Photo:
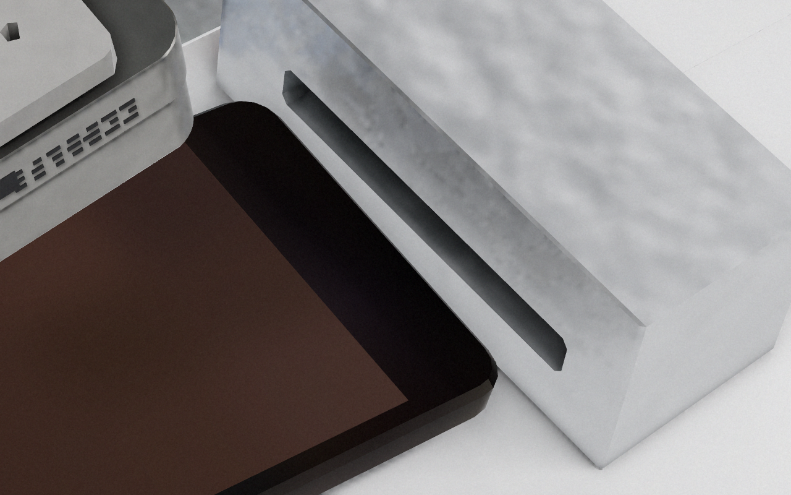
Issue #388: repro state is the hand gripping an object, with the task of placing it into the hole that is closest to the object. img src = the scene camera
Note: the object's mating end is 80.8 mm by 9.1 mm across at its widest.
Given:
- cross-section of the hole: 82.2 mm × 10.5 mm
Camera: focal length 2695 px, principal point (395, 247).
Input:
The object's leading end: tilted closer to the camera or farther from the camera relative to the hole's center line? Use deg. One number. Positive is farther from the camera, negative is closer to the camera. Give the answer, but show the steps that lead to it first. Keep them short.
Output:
If it were straight, the object would be seen about 63° from end-on
It's seen about 57° from end-on
Its back end leans 63 - 57 = 6° closer to the camera, so its leading end points farther from the camera
Answer: +6
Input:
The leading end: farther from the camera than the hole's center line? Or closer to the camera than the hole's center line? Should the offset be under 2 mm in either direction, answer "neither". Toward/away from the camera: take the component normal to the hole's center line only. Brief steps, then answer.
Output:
Leading end at (378, 241), hole at (419, 216)
Gap along the axis ≈ 10.3 mm
Pushed straight in, it lands at (419, 215)
Its miss has a component of 0.5 px closer to the camera
Scale that way ≈ 2.46 px/mm
Offset = 0.5 / 2.46 = 0.2 mm
Answer: neither
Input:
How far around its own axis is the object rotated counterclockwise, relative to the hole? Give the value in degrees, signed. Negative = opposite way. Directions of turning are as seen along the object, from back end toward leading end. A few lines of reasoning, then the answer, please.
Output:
Across its leading end, its midline runs from (264, 113) to (499, 376)
Matched to the hole, that would run from (264, 114) to (499, 375)
So it's rolled about 0°
Answer: 0
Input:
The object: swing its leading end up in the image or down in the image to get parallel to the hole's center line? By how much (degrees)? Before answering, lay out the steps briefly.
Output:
Leading end at (378, 241)
50 mm back along its center line: (163, 335)
If it were straight, that would be at (167, 371)
The difference has a component of 33.1 px up in the image
At about 5.58 px/mm, that's 33.1 / 5.58 = 5.9 mm
Its back end leans asin(5.9 / 50) = 7° that way, so its leading end points down in the image
Answer: 7° up
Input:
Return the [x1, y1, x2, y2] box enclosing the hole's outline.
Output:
[281, 65, 568, 376]
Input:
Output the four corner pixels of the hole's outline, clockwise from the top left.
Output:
(285, 65), (568, 344), (559, 376), (281, 99)
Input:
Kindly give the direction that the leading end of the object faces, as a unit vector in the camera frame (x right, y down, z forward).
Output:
[0.76, -0.34, 0.55]
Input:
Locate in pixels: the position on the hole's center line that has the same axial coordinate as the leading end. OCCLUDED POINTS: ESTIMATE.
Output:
(378, 242)
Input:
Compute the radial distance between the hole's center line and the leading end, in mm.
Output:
0.3
